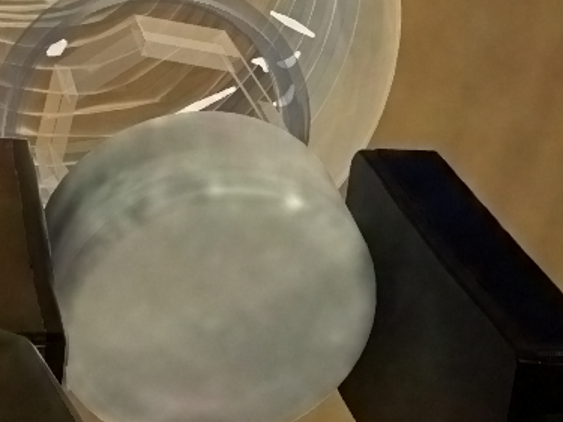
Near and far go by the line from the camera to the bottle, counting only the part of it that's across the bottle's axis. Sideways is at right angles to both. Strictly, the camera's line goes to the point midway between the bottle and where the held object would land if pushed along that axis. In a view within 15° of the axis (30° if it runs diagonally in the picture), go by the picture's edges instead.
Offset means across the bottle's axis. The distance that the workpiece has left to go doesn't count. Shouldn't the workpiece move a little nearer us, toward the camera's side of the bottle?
Yes
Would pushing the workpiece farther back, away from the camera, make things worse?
Yes
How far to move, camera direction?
4.7 mm toward the camera.
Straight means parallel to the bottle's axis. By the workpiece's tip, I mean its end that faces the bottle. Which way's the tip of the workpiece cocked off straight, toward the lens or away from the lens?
Toward
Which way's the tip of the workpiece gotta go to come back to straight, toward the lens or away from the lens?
Away
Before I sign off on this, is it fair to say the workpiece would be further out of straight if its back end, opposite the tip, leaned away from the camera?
Yes
